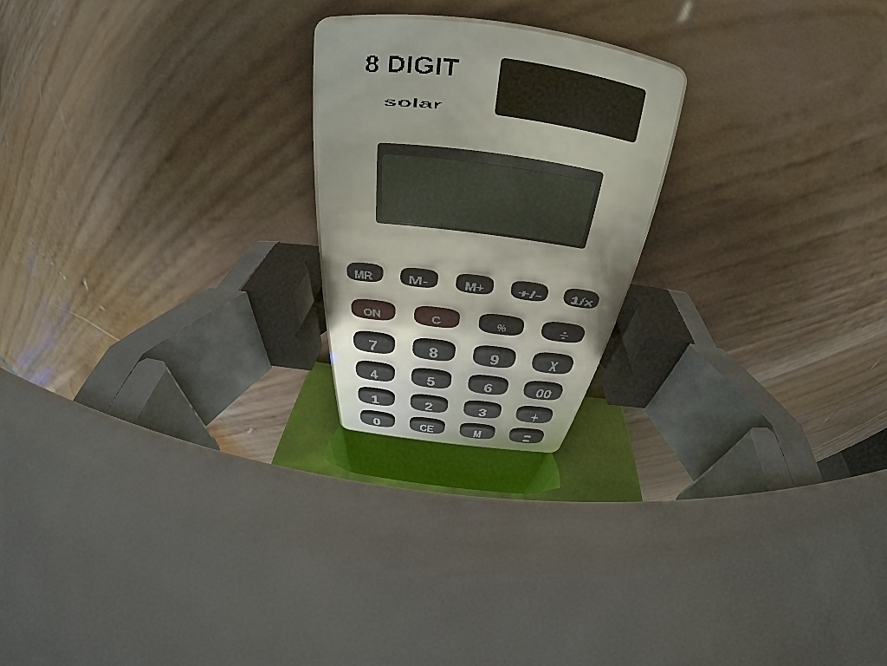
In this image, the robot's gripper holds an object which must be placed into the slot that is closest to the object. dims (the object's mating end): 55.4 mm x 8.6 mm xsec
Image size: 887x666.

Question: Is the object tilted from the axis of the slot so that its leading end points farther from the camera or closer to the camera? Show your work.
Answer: If it were straight, the object would be seen about 33° from end-on
It's seen about 38° from end-on
Its back end leans 38 - 33 = 5° farther from the camera, so its leading end points closer to the camera
Answer: closer

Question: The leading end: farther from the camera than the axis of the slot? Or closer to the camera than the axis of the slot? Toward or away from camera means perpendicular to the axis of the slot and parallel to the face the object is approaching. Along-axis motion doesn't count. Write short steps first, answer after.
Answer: Leading end at (448, 436), slot at (444, 461)
Gap along the axis ≈ 5.3 mm
Pushed straight in, it lands at (446, 446)
Its miss has a component of 14.6 px farther from the camera
Scale that way ≈ 3.32 px/mm
Offset = 14.6 / 3.32 = 4.4 mm
Answer: farther
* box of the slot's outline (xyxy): [323, 422, 559, 493]
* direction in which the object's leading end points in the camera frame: [-0.11, 0.79, 0.60]
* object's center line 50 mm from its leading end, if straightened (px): (479, 264)
